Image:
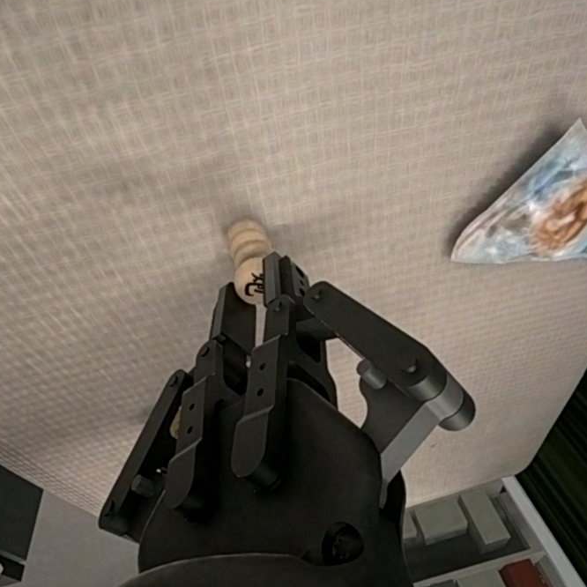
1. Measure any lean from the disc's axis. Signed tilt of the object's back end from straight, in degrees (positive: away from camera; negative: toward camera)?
-13°
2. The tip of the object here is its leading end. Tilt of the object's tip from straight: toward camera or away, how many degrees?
Away, 13°
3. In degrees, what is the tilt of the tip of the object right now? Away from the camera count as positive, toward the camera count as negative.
+13°
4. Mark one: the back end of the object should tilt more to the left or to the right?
right
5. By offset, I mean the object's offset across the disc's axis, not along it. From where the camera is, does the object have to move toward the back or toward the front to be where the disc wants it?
back
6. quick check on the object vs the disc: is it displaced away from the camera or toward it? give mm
toward the camera, 7.1 mm
